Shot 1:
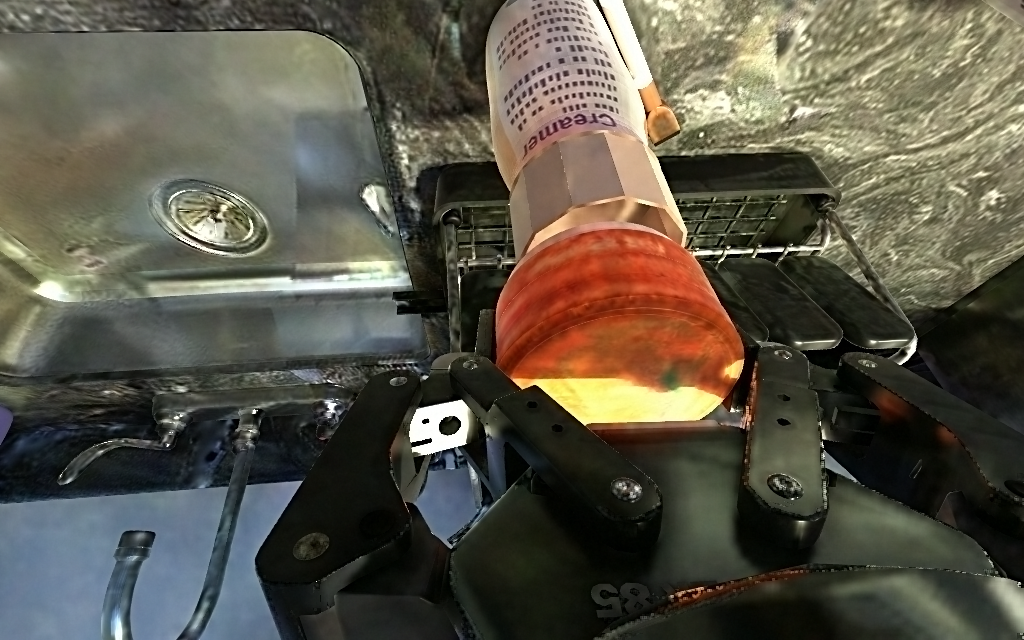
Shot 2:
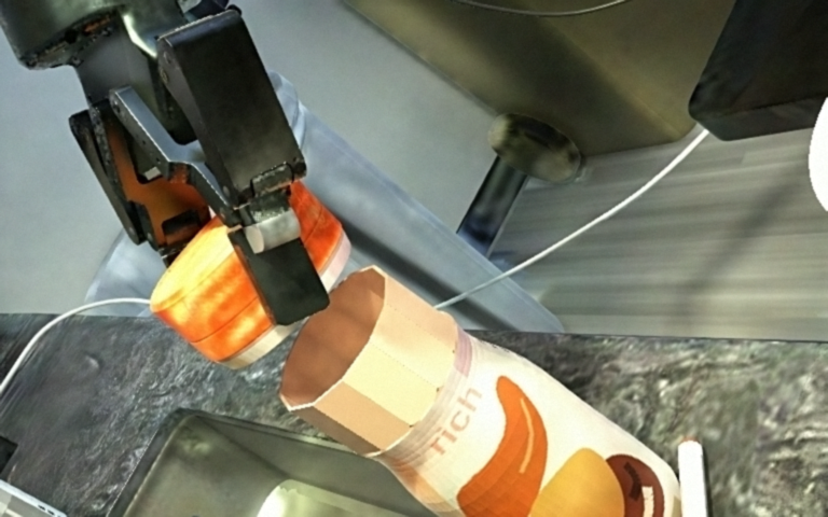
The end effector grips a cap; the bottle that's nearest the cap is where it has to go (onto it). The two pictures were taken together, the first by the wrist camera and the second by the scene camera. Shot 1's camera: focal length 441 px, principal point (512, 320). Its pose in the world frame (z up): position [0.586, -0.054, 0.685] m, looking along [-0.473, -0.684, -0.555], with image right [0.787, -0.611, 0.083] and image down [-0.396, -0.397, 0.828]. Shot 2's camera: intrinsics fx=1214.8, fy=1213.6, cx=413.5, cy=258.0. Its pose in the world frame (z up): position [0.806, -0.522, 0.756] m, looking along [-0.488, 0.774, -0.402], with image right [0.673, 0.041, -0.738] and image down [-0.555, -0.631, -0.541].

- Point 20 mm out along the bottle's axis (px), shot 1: (611, 304)
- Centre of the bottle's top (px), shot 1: (600, 262)
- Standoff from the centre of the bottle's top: 19.9 mm
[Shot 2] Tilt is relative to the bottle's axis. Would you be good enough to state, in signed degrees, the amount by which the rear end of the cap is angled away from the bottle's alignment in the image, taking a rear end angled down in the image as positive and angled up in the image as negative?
-9°
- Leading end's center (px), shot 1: (595, 301)
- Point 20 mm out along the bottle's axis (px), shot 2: (291, 308)
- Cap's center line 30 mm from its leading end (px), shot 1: (610, 368)
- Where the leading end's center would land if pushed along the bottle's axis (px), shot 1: (585, 258)
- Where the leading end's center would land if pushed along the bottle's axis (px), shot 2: (328, 329)
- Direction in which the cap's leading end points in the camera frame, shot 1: [-0.02, -0.72, 0.69]
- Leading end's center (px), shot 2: (288, 302)
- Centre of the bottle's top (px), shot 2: (332, 336)
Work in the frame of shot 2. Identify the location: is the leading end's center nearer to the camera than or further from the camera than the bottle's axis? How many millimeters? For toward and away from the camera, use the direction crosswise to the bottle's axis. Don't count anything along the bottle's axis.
Further, 6.5 mm
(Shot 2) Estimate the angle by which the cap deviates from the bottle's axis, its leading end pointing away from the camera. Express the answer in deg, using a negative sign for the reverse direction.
-6
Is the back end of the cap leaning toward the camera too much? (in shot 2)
No
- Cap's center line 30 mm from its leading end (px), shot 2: (231, 249)
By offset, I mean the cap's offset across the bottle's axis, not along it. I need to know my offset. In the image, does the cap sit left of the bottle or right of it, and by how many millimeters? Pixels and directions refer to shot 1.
Left of it, 4.9 mm
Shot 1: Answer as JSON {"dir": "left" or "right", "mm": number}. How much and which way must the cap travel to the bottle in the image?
{"dir": "right", "mm": 4.9}
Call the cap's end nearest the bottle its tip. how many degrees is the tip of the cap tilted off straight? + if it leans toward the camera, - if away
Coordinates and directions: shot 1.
-11°
